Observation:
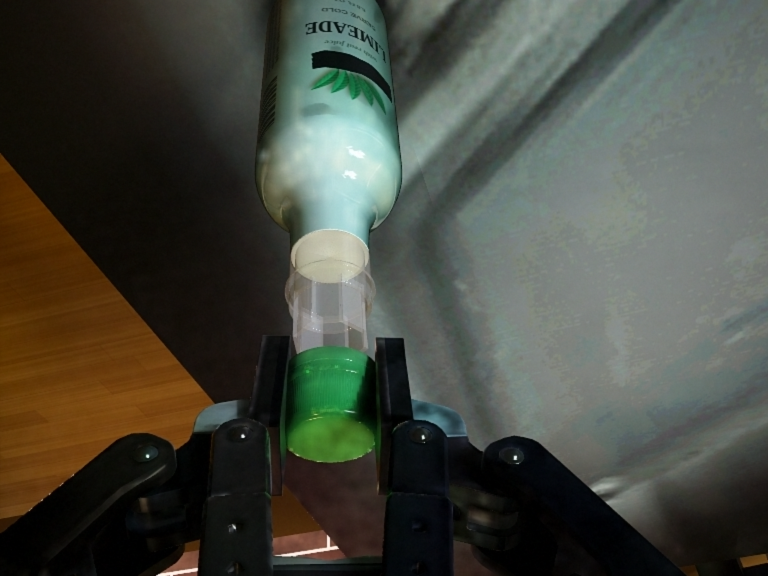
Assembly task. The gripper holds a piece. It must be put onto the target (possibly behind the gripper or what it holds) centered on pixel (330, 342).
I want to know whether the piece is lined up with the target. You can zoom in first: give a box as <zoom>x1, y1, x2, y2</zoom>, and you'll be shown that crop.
<zoom>190, 280, 400, 490</zoom>
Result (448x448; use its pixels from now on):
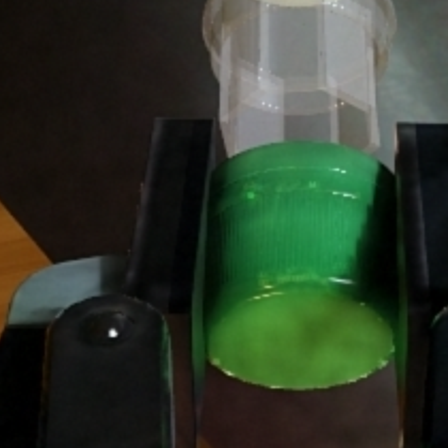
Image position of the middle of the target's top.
[300, 133]
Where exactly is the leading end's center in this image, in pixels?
[301, 200]
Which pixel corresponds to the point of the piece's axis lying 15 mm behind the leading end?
[301, 306]
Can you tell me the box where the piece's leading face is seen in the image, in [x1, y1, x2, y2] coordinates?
[198, 138, 403, 256]
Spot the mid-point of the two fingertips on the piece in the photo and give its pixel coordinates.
[304, 182]
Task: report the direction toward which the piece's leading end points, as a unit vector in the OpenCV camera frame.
[-0.05, -0.75, 0.66]
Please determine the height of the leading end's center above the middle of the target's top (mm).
9 mm
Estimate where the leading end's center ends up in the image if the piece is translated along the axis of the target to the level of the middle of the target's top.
[300, 142]
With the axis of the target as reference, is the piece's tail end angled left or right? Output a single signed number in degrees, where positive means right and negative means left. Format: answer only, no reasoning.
-1
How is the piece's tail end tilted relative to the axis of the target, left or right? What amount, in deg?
Left, 1 deg
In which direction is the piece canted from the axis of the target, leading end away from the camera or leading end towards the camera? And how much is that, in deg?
0 deg
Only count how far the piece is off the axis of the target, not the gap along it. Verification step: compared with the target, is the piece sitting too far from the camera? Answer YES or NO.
YES
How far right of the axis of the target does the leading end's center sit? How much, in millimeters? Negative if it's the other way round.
0
